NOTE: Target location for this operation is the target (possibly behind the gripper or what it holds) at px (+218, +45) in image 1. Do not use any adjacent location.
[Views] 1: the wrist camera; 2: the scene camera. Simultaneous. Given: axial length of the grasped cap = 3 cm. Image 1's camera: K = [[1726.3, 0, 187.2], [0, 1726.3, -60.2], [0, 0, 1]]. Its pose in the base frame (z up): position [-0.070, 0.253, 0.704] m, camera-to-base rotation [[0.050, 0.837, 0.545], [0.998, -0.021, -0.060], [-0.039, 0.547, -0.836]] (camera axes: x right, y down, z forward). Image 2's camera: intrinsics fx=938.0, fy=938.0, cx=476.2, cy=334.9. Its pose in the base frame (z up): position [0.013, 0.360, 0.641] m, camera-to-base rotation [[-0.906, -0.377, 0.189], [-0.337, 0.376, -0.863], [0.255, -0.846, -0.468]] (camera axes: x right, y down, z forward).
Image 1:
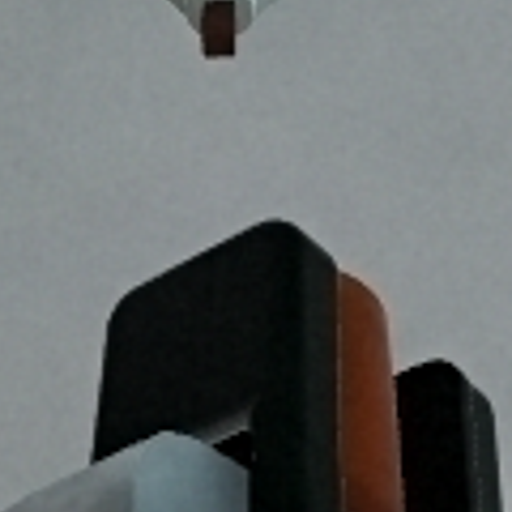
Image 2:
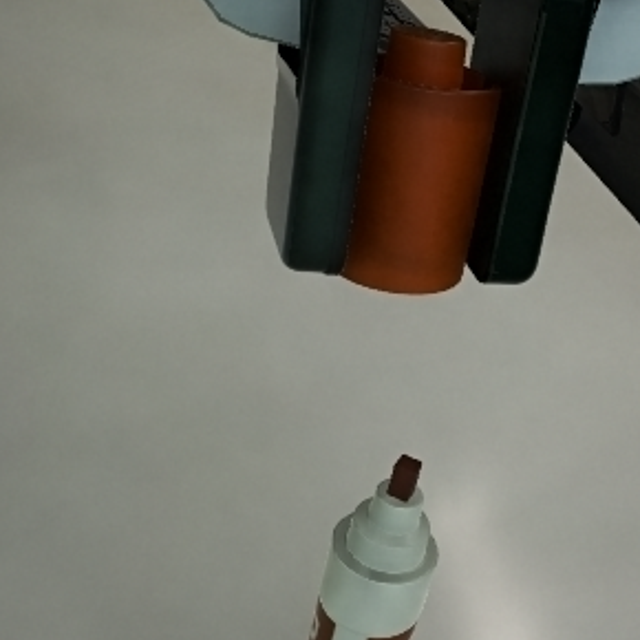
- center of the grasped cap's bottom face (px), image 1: (291, 322)
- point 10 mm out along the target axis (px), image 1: (216, 103)
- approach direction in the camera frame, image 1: [0.04, -0.55, 0.84]
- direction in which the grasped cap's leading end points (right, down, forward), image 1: [0.06, -0.63, 0.78]
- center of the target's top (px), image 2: (408, 462)
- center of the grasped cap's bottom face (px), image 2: (394, 266)
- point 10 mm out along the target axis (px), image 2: (423, 410)
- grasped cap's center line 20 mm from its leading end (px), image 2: (416, 118)
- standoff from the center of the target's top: 34.0 mm
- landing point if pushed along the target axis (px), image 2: (345, 467)
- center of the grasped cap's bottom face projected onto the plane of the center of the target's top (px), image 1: (287, 97)
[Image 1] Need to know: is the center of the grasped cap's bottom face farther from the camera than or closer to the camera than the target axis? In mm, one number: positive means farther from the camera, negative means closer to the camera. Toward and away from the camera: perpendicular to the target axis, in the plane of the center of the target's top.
7.0
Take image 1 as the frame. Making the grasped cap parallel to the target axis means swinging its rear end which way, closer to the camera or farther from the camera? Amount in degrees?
5.5° closer
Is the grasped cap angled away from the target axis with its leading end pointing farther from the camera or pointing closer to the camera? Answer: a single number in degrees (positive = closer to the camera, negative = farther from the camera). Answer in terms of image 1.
5.5
